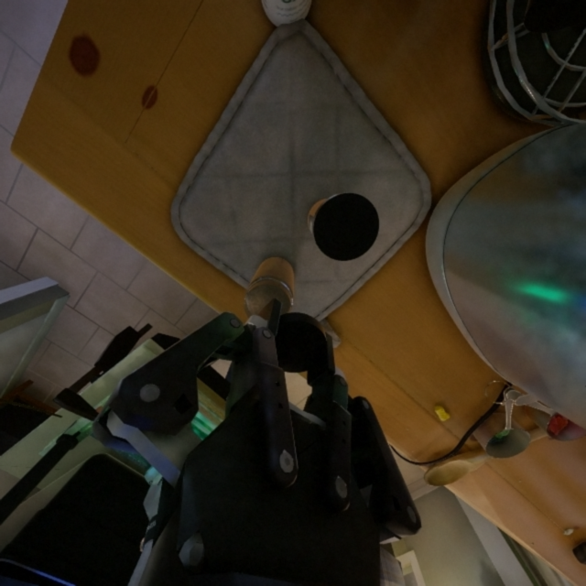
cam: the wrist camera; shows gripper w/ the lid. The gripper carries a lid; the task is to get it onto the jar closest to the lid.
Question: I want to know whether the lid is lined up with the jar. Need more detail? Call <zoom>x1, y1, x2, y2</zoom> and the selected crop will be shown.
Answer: <zoom>220, 250, 380, 410</zoom>
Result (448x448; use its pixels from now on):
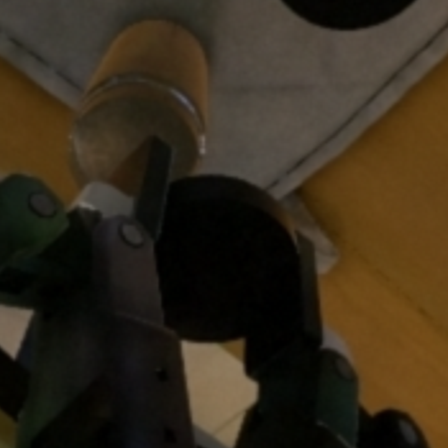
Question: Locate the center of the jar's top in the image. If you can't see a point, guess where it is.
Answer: (133, 158)
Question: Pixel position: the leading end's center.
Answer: (209, 248)
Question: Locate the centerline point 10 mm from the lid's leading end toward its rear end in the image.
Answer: (210, 274)
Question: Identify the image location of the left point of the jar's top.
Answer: (66, 151)
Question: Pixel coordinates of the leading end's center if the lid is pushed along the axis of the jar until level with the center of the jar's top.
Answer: (209, 213)
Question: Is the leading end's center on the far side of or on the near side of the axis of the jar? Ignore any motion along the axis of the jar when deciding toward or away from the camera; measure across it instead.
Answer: far side
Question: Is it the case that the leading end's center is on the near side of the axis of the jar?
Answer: no
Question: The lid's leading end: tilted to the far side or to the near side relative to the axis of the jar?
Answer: near side
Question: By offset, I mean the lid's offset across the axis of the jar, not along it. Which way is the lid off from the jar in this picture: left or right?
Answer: right
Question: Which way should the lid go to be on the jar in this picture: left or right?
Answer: left
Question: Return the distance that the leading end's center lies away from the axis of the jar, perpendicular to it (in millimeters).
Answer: 26.3
